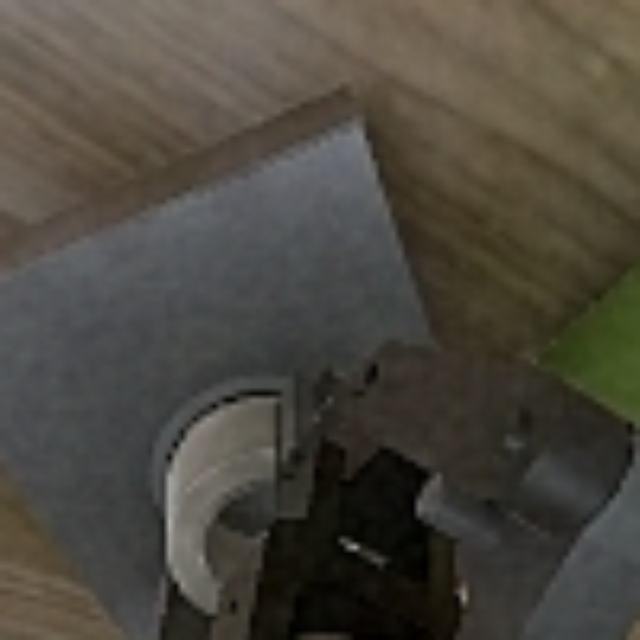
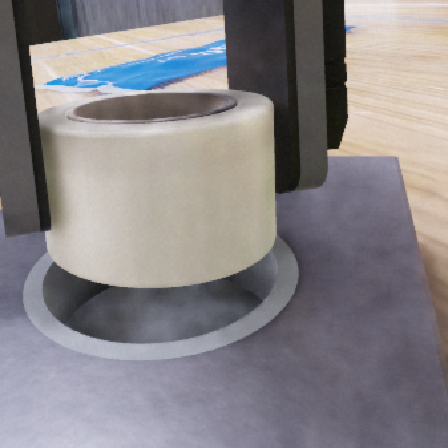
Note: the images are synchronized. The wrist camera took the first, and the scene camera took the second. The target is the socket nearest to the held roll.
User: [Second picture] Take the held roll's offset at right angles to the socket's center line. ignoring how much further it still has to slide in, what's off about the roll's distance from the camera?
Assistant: it's too far

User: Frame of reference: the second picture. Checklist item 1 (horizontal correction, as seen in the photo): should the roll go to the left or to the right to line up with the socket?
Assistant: Left

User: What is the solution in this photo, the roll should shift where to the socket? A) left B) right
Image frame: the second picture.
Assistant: A

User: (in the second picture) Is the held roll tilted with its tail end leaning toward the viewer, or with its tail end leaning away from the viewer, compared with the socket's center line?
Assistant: away

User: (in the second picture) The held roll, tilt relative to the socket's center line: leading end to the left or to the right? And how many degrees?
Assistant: left, 3°
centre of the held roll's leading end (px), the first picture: [266, 484]
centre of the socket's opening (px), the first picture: [265, 476]
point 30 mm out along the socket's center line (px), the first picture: [276, 567]
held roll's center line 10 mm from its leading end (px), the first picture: [269, 510]
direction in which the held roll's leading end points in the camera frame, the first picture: [-0.09, -0.56, 0.82]
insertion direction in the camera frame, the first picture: [-0.09, -0.63, 0.77]
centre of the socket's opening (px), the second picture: [156, 266]
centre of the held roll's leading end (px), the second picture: [159, 233]
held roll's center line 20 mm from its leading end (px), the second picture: [151, 122]
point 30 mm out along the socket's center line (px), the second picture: [134, 102]
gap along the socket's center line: 6 mm
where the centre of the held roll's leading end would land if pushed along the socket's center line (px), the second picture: [163, 261]
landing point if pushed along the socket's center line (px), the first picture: [264, 468]
